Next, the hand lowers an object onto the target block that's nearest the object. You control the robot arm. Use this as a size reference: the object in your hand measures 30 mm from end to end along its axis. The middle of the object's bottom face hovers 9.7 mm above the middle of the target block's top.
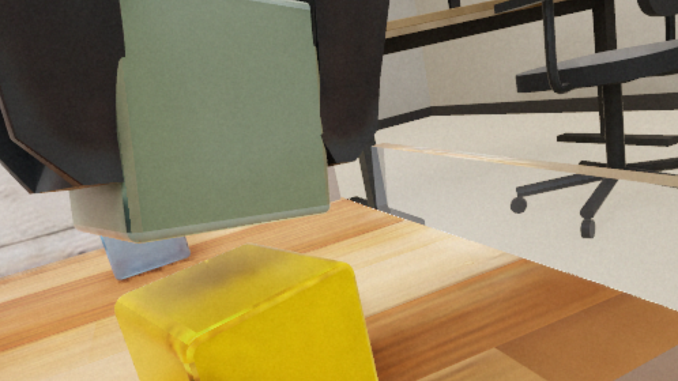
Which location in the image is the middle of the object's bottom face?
(198, 224)
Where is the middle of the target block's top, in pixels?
(226, 278)
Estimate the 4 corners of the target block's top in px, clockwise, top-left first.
(110, 297), (252, 238), (352, 258), (183, 344)
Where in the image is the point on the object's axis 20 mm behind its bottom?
(184, 90)
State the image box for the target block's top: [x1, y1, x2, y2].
[110, 238, 352, 344]
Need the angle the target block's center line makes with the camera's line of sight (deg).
72°
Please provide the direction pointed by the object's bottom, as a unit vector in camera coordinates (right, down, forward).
[0.07, 0.99, 0.12]
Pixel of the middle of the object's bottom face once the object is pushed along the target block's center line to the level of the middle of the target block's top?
(216, 282)
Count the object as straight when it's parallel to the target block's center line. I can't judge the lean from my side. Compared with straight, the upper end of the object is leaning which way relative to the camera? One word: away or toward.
away
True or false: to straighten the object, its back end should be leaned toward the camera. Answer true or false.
true
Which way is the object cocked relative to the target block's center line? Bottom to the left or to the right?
Left
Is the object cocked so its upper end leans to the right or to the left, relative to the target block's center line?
Right
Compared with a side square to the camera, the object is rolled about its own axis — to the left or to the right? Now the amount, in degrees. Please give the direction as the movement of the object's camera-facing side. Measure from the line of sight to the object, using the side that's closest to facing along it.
Right, 24°
